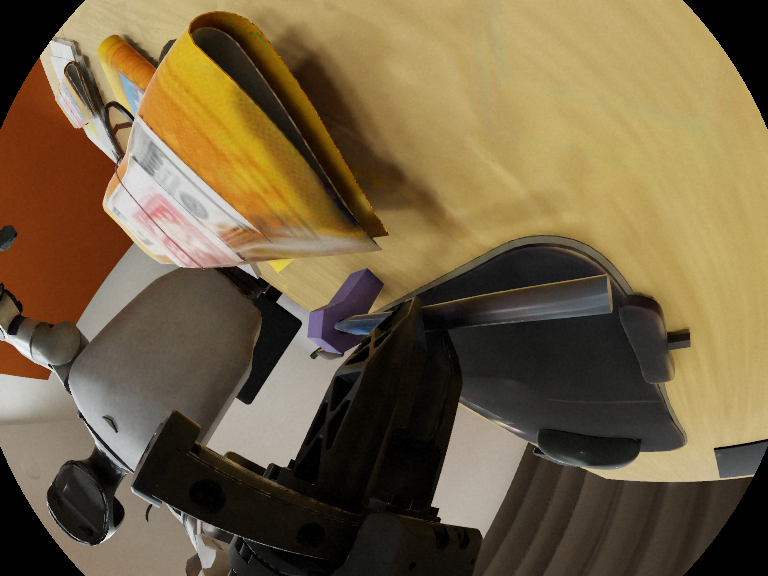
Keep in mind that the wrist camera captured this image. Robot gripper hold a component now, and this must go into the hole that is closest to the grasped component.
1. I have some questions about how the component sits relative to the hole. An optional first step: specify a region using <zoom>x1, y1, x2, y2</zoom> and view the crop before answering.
<zoom>300, 280, 400, 380</zoom>
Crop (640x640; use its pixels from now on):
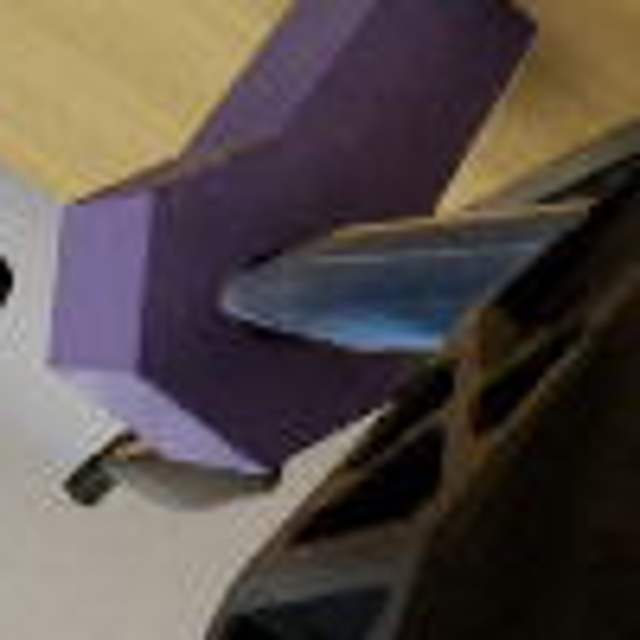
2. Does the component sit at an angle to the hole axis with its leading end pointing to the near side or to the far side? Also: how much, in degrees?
near side, 2°
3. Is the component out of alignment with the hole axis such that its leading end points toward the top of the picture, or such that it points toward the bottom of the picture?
down
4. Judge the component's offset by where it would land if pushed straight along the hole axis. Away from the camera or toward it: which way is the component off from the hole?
toward
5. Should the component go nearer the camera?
No
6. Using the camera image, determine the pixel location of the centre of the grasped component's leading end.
(239, 296)
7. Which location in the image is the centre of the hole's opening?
(280, 300)
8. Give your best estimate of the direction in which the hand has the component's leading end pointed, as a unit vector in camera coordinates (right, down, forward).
[-0.61, 0.16, 0.78]
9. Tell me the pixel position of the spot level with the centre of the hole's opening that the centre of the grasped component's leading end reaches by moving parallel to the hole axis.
(232, 297)
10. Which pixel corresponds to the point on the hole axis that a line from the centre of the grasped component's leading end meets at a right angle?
(287, 300)
